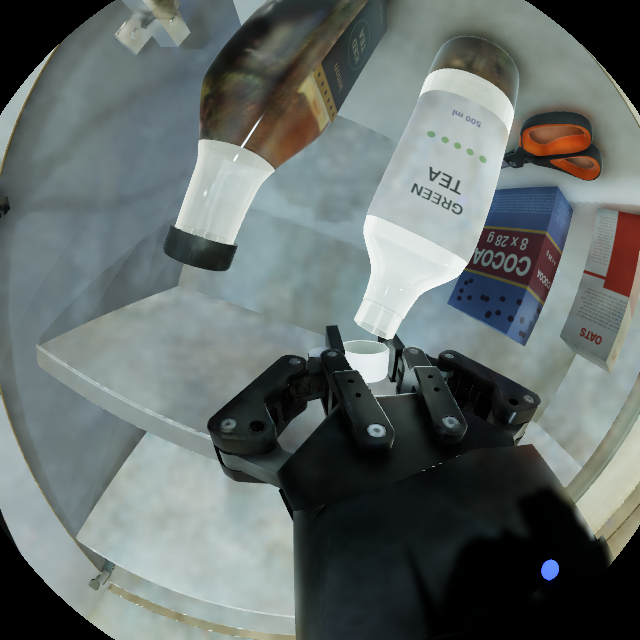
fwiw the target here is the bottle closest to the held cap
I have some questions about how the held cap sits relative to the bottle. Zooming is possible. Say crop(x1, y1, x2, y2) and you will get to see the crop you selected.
crop(310, 300, 410, 400)
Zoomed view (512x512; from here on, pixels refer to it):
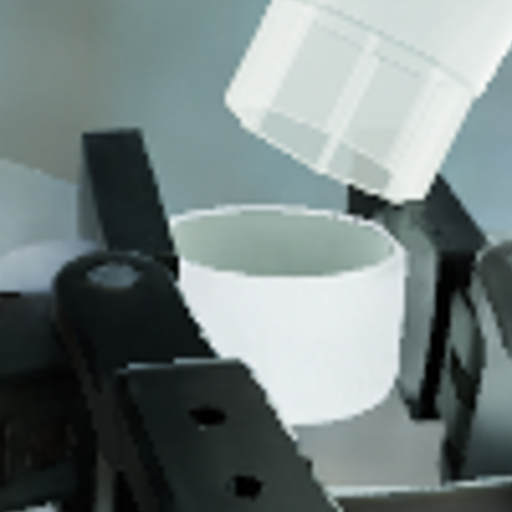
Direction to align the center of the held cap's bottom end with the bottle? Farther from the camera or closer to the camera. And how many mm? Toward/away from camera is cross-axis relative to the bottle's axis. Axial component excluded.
Hard to tell from this view: somewhere between 6.0 mm closer and 8.0 mm farther. I'd look again from closer, or from another side.
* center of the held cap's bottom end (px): [276, 241]
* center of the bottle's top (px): [323, 149]
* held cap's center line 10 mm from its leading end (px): [272, 322]
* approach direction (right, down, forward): [0.40, -0.88, -0.24]
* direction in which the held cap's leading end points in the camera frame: [0.00, -0.98, -0.19]
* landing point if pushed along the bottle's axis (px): [323, 149]
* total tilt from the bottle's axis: 24°
